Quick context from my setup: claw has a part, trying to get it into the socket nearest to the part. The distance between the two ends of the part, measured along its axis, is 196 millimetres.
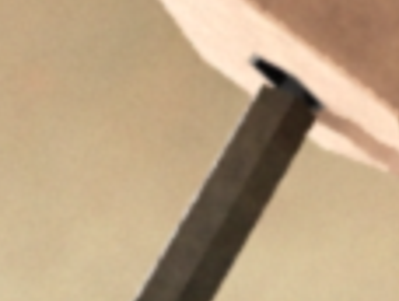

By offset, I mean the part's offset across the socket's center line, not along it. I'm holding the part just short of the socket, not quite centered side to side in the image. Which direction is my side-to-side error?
Rightward.
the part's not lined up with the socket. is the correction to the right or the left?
to the left
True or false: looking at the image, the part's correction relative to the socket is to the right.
False
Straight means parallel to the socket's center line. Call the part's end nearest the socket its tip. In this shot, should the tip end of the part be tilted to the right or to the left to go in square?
It should be tilted to the right.
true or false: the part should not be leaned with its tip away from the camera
true
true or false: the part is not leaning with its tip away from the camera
false
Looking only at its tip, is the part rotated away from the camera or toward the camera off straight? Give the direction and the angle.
Away from the camera, 9°
